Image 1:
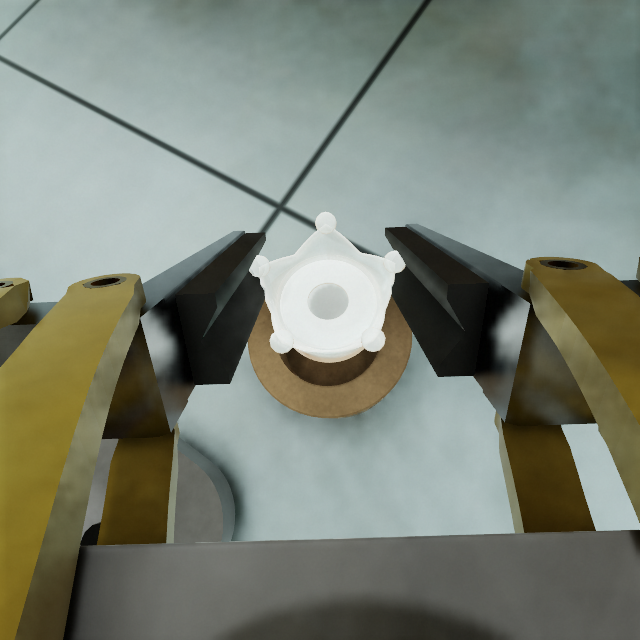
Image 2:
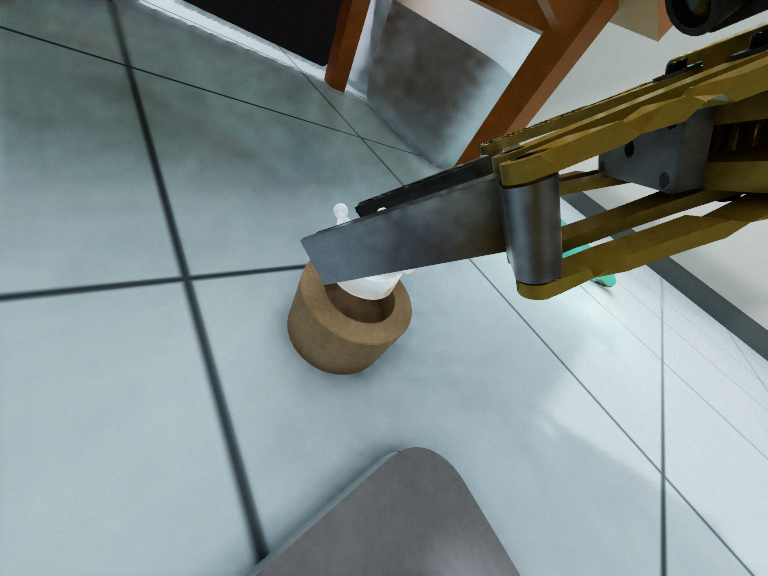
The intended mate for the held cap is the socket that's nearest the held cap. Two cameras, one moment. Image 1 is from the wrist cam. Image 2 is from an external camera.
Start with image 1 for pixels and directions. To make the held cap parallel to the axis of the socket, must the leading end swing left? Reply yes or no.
no

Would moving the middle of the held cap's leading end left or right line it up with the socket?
left

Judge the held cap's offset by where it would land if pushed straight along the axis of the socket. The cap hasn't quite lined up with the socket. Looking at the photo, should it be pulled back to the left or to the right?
It should be pulled back to the left.

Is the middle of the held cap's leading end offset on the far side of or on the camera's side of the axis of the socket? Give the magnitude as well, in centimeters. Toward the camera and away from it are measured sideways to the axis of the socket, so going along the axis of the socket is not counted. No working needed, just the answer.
0.4 cm to the far side

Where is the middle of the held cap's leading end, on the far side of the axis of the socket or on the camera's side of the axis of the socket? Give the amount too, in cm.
0.4 cm to the far side

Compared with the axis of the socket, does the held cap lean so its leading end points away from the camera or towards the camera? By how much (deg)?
4° towards
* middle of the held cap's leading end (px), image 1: (329, 315)
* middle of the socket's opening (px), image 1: (327, 332)
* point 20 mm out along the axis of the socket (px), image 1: (322, 319)
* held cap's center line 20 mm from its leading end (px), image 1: (327, 295)
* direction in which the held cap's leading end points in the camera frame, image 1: [0.06, 0.35, 0.93]
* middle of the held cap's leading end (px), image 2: (362, 274)
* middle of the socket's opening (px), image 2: (361, 290)
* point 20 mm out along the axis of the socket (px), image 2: (375, 268)
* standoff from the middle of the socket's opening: 0.9 cm
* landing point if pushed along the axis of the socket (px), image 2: (356, 285)
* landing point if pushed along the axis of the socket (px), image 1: (331, 322)

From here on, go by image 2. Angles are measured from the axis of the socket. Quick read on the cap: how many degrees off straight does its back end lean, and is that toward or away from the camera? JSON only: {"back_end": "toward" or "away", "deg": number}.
{"back_end": "away", "deg": 4}

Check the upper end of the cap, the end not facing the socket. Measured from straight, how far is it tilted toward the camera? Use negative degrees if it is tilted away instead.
-4°

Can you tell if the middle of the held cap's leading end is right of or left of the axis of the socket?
left

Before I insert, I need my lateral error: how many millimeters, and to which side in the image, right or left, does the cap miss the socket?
4 mm, left
